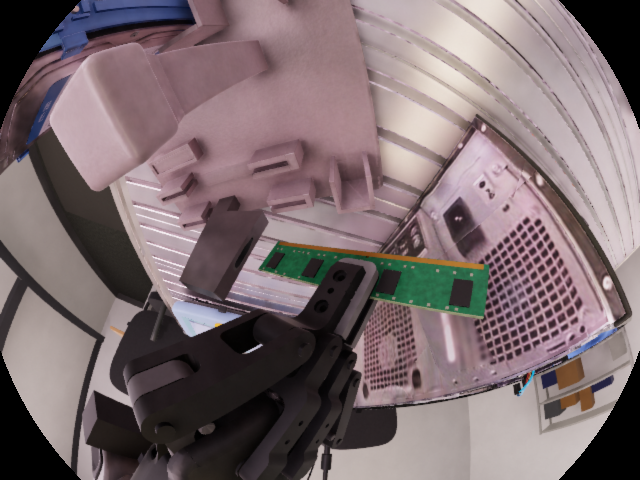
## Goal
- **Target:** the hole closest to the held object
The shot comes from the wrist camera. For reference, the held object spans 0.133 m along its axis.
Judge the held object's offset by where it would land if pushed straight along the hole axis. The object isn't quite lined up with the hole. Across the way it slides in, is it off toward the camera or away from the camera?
away
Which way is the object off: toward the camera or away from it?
Away from the camera, 2.3 mm.
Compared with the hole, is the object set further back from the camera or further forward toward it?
Further back
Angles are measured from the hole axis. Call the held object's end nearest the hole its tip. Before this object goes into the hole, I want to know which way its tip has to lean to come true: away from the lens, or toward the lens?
Toward the lens
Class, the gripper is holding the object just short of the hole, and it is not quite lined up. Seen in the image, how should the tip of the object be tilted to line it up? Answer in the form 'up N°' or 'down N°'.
down 2.5°
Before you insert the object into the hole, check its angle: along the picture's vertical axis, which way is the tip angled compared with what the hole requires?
Up
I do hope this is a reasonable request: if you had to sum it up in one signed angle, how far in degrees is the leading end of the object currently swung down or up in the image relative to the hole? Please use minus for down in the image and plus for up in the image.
+2.5°
